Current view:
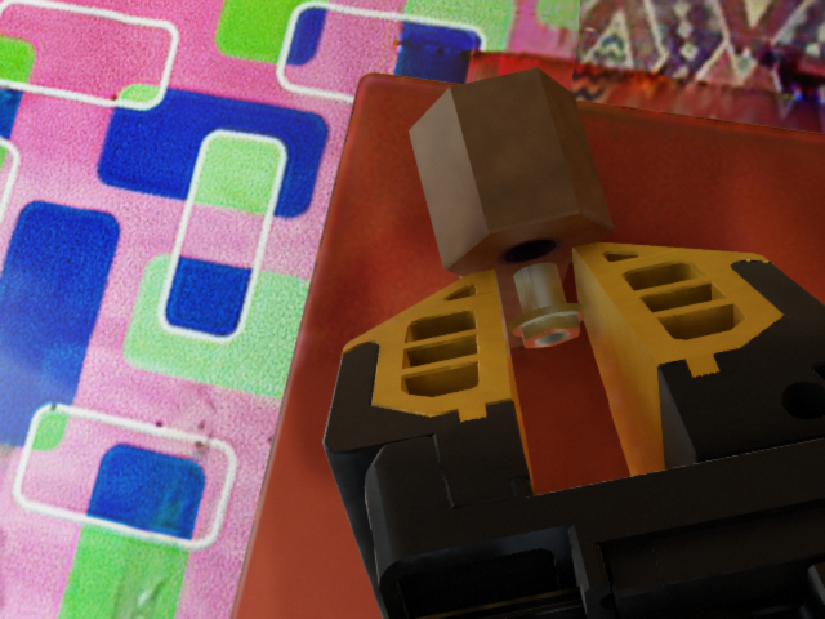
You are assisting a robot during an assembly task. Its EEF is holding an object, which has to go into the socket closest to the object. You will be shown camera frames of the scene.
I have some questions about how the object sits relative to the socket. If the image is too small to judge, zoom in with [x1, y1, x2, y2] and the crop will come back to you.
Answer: [420, 220, 600, 400]
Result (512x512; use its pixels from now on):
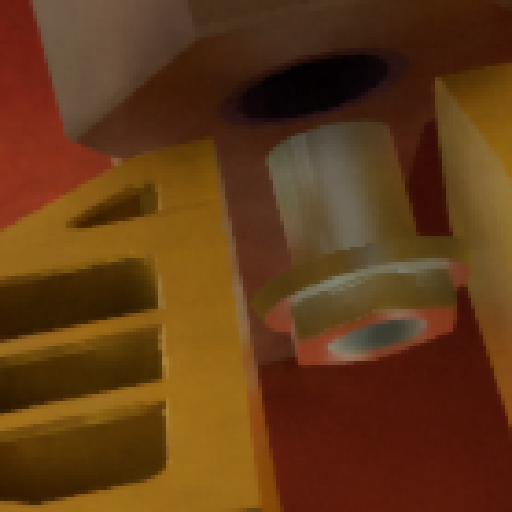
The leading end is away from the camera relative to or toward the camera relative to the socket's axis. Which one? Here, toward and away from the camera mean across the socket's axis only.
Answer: away
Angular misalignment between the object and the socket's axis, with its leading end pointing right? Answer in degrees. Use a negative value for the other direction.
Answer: 1
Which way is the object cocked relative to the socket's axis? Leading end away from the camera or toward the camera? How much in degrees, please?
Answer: 0°
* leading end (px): [328, 144]
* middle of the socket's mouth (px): [313, 87]
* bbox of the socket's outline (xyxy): [235, 54, 390, 120]
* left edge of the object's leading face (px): [266, 160]
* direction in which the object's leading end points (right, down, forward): [-0.21, -0.93, 0.30]
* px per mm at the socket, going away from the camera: 5.1
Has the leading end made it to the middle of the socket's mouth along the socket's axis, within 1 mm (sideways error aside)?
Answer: no
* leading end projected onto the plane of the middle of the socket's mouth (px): [316, 100]
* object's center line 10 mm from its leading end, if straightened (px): [368, 291]
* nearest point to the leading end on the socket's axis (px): [325, 131]
